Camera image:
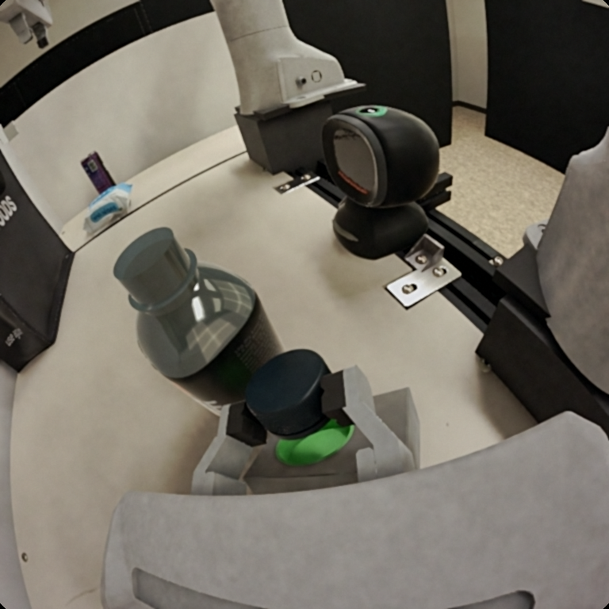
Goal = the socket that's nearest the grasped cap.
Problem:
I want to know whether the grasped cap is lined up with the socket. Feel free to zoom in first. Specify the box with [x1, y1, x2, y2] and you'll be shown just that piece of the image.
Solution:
[220, 340, 460, 580]
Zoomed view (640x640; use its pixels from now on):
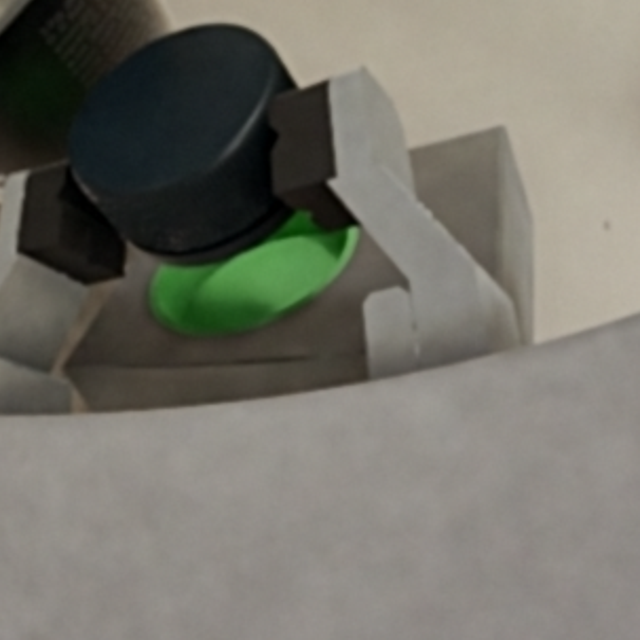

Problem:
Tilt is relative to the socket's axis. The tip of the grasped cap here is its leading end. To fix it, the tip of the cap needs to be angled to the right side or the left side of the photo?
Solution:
It needs to be angled to the left side.

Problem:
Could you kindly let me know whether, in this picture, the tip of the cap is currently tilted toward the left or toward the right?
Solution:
The tip is tilted toward the right.

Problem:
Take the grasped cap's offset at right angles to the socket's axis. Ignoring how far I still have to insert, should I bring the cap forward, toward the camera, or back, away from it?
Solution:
I should bring it back.

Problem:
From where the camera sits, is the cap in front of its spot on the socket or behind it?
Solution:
in front

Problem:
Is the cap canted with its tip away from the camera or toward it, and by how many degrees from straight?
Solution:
Tip away from the camera, 16°

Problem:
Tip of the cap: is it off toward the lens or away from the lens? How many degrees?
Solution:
Away from the lens, 16°
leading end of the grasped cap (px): [218, 173]
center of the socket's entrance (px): [250, 258]
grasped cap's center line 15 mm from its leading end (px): [177, 116]
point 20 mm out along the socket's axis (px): [212, 182]
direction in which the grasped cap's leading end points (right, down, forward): [0.43, 0.80, 0.41]
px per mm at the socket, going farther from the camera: 2.5
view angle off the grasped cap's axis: 49°

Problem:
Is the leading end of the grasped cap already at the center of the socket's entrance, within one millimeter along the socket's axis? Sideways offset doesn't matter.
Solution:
no
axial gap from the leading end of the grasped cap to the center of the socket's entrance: 30.0 mm
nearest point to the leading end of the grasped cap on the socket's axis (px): [191, 141]
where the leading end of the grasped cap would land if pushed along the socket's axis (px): [281, 299]
